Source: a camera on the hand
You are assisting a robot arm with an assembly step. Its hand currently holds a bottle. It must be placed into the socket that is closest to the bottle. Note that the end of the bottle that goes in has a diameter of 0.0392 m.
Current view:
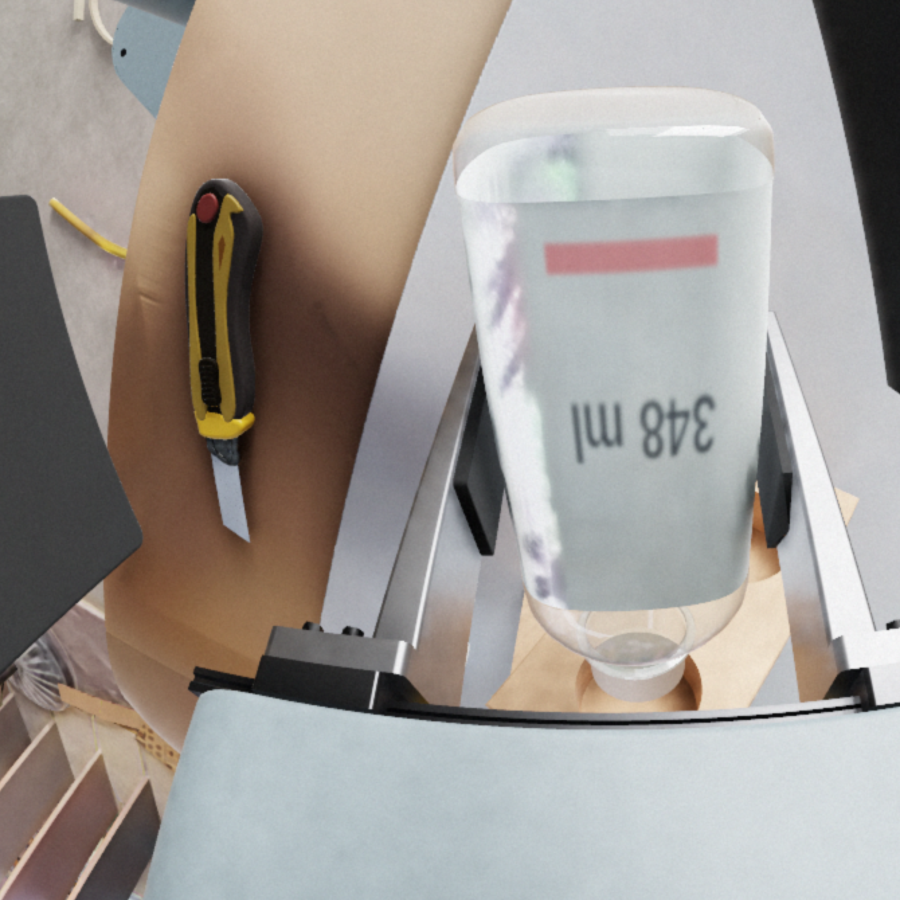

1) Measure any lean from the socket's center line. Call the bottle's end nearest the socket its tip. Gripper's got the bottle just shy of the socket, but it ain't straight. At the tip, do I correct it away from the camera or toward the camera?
Away

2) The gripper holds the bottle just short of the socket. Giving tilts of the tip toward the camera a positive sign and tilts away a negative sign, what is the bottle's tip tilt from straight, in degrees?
+14°

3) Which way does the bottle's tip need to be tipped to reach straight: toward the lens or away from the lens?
Away from the lens, by 14°.

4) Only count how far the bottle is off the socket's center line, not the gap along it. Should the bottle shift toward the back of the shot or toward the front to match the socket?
Toward the front

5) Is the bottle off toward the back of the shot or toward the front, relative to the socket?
Toward the back
